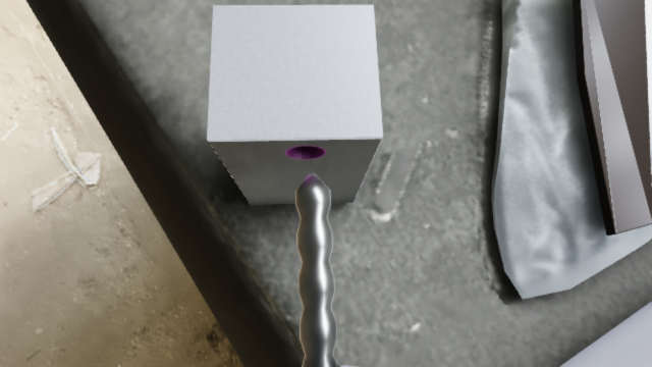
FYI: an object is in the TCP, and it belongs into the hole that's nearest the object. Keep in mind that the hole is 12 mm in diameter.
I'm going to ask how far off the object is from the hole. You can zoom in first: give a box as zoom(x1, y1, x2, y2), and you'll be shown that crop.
zoom(210, 100, 400, 290)
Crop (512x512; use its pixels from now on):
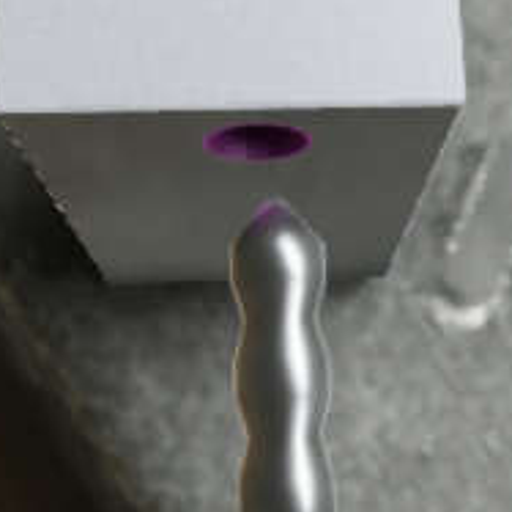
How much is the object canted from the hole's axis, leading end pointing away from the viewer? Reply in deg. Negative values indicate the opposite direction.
-5
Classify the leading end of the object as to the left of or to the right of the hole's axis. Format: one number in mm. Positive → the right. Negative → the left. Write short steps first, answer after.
Leading end at (274, 189), hole at (257, 142)
Gap along the axis ≈ 7.9 mm
Pushed straight in, it lands at (273, 120)
Its miss has a component of 15.8 px to the right
Scale that way ≈ 8.93 px/mm
Offset = 15.8 / 8.93 = 1.8 mm
Final answer: 1.8
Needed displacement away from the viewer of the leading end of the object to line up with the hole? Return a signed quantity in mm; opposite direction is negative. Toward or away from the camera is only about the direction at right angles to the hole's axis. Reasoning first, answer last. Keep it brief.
Leading end at (274, 189), hole at (257, 142)
Gap along the axis ≈ 7.9 mm
Pushed straight in, it lands at (273, 120)
Its miss has a component of 22.3 px toward the viewer
Scale that way ≈ 3.08 px/mm
Offset = 22.3 / 3.08 = 7.2 mm
Final answer: 7.2
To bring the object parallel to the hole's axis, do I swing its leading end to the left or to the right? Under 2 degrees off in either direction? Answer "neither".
neither
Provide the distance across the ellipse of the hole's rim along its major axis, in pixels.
104 px
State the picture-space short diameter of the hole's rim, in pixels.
34 px
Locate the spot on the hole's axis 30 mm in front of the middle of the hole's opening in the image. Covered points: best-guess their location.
(263, 406)
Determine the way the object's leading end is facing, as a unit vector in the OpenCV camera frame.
[-0.04, -0.98, 0.18]
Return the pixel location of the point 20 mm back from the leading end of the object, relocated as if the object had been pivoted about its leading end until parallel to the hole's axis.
(279, 377)
